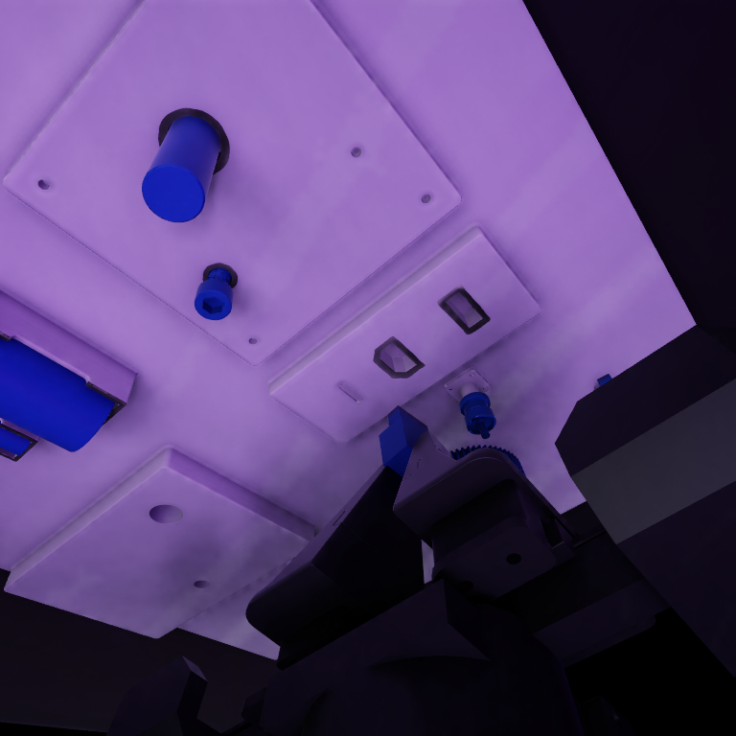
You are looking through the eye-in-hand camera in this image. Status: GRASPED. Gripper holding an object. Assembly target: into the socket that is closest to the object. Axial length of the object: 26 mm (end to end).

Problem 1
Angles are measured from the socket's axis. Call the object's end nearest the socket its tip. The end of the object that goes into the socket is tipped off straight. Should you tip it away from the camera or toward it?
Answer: toward
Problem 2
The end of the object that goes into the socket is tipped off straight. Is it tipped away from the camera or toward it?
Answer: away
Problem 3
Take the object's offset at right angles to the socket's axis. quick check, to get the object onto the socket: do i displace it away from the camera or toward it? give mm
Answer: toward the camera, 1.6 mm
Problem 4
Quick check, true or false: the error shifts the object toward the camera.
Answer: False
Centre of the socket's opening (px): (396, 360)
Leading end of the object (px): (405, 421)
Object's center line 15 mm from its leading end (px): (411, 447)
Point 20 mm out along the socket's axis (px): (403, 390)
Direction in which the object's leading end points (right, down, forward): [-0.08, -0.56, 0.83]
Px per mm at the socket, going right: 2.3
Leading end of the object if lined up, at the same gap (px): (410, 418)
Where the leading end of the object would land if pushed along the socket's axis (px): (392, 364)
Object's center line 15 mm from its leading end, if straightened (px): (412, 450)
